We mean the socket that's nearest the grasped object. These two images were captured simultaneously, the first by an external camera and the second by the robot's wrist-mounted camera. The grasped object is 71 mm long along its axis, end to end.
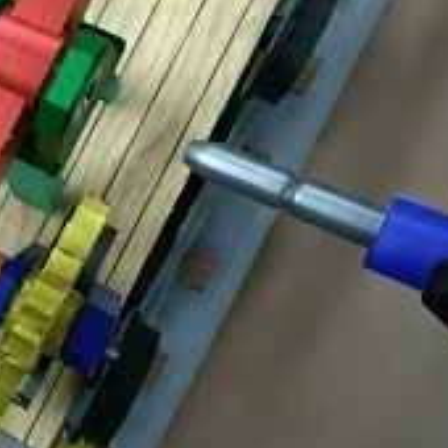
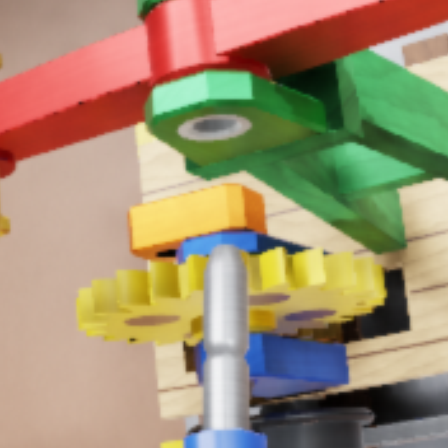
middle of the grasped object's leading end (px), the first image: (188, 151)
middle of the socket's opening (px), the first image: (87, 95)
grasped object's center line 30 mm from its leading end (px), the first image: (369, 225)
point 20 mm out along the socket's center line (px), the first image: (190, 144)
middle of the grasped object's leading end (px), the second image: (225, 250)
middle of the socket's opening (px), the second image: (214, 127)
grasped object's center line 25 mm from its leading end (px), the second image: (226, 399)
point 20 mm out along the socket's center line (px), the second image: (226, 246)
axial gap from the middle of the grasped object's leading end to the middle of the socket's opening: 20.2 mm
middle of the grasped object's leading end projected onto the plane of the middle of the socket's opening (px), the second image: (213, 131)
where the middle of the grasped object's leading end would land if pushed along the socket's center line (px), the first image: (84, 102)

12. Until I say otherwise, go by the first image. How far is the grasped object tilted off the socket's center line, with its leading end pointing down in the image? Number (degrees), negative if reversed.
3

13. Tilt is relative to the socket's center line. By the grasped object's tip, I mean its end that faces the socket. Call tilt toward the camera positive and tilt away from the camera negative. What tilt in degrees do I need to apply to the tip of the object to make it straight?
+14°

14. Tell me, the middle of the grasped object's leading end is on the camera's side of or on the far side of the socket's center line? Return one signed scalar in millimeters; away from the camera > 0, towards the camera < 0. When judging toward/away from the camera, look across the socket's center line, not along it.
1.4

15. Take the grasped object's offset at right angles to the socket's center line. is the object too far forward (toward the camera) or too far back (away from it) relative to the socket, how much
too far back, 1.4 mm
